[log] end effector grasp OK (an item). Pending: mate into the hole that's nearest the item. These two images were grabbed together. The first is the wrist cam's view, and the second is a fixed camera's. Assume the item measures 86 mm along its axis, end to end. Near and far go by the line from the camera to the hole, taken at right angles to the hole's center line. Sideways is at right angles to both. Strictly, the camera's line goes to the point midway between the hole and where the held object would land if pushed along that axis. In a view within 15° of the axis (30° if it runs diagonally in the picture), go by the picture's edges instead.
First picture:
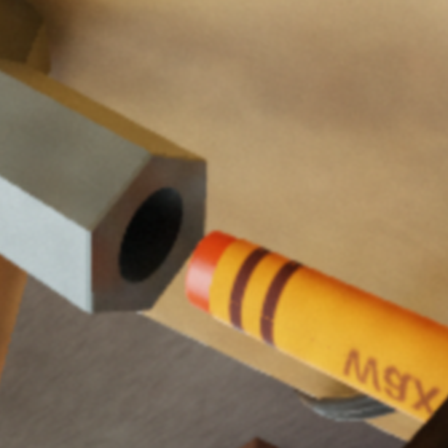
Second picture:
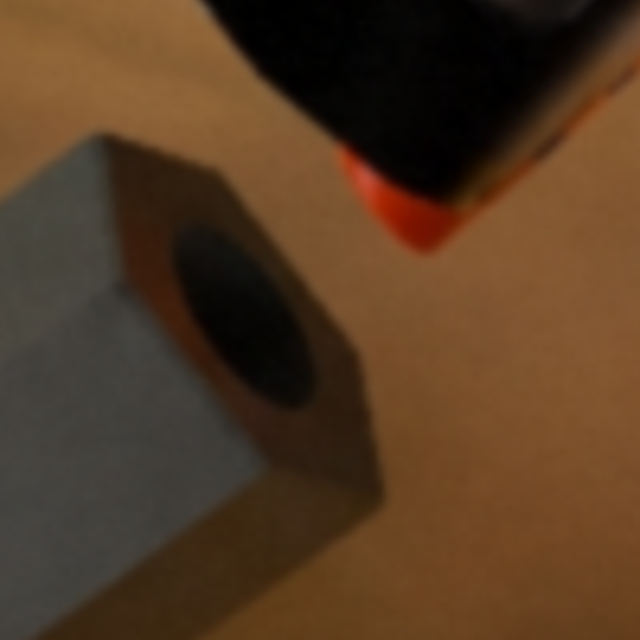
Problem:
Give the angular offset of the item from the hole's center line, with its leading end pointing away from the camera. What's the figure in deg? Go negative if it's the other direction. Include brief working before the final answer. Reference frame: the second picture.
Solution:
If it were straight, the item would be seen about 71° from end-on
It's seen about 77° from end-on
Its back end leans 77 - 71 = 6° further from the camera, so its leading end points nearer to the camera
Answer: -6

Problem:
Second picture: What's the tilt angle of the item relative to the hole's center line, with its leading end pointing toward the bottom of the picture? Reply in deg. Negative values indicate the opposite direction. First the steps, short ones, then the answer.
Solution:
Leading end at [379, 201]
10 mm back along its center line: [534, 58]
If it were straight, that would be at [545, 81]
The difference has a component of 24.4 px toward the top of the picture
At about 21.63 px/mm, that's 24.4 / 21.63 = 1.1 mm
Its back end leans asin(1.1 / 10) = 6° that way, so its leading end points toward the bottom of the picture
Answer: 6
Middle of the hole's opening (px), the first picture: [151, 235]
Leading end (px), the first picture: [203, 266]
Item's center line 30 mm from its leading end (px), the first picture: [419, 366]
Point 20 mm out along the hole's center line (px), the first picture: [282, 313]
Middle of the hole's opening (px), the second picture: [244, 315]
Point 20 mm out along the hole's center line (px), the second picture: [573, 76]
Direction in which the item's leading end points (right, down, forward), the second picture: [-0.71, 0.66, 0.23]
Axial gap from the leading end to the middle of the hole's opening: 8.7 mm
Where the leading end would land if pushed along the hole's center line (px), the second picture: [237, 304]
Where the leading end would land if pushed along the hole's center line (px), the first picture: [148, 233]

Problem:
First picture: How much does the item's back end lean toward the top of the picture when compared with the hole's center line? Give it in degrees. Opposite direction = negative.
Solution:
5

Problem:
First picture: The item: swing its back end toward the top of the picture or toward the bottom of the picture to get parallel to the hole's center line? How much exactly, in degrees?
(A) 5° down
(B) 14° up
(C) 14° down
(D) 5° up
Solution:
A
